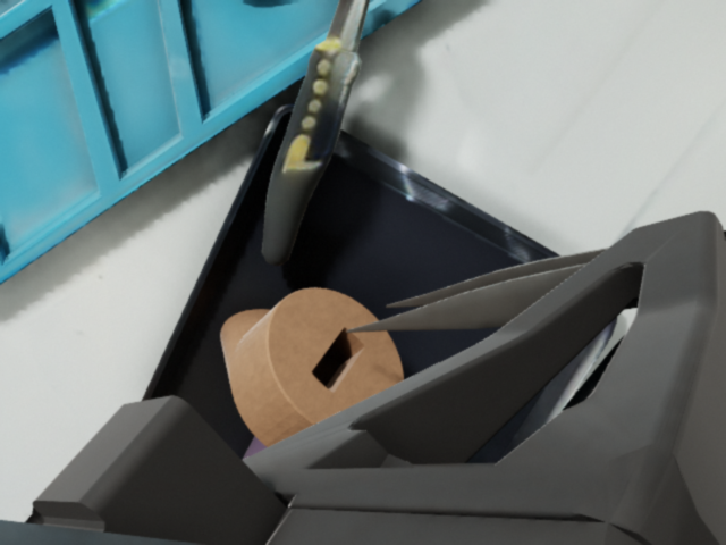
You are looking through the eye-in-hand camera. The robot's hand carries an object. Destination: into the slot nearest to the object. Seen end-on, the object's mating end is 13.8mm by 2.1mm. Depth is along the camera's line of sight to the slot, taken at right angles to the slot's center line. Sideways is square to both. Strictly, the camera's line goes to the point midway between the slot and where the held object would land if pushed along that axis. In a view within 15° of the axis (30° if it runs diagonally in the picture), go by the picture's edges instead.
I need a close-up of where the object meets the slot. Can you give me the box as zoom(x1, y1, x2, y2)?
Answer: zoom(250, 140, 560, 450)
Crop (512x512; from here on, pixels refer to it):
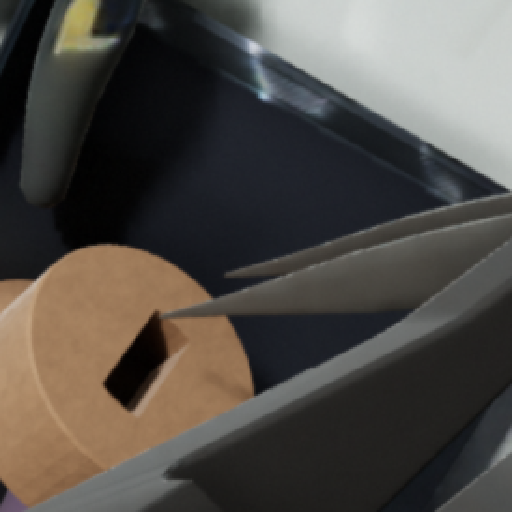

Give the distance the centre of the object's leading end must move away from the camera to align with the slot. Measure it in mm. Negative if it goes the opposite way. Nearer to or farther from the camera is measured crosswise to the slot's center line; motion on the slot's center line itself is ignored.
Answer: -4

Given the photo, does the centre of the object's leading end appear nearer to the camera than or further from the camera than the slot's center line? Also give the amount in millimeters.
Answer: further, 4 mm

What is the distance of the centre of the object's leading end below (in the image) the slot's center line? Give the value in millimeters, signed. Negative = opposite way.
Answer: -3

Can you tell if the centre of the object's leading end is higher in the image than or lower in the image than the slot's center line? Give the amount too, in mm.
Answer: higher, 3 mm

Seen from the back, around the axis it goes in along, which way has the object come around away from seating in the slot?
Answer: Clockwise

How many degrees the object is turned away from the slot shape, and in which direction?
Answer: 15° clockwise

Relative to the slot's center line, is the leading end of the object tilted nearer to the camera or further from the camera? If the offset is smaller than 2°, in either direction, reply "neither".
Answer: further

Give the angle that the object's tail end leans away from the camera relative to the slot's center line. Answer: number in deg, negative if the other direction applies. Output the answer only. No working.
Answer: -15

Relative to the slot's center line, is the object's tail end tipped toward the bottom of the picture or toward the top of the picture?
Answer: down

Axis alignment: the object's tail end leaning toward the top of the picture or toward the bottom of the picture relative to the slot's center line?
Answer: down

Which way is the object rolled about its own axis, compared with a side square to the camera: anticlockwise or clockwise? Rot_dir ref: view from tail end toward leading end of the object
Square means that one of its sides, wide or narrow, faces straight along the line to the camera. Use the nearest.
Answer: anticlockwise

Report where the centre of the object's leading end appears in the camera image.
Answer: [193, 295]

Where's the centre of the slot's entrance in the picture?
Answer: [147, 362]

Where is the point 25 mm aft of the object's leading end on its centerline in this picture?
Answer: [301, 277]

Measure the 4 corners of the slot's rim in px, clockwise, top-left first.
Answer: [157, 308], [191, 340], [137, 419], [100, 385]

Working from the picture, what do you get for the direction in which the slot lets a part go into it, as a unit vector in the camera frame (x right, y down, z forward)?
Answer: [-0.56, 0.49, 0.67]

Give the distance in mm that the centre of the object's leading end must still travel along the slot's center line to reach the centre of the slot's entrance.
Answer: 12 mm

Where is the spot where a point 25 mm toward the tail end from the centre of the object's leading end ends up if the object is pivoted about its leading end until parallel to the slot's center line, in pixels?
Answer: [299, 210]

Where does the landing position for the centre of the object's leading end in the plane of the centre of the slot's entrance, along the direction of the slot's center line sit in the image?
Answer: [149, 330]
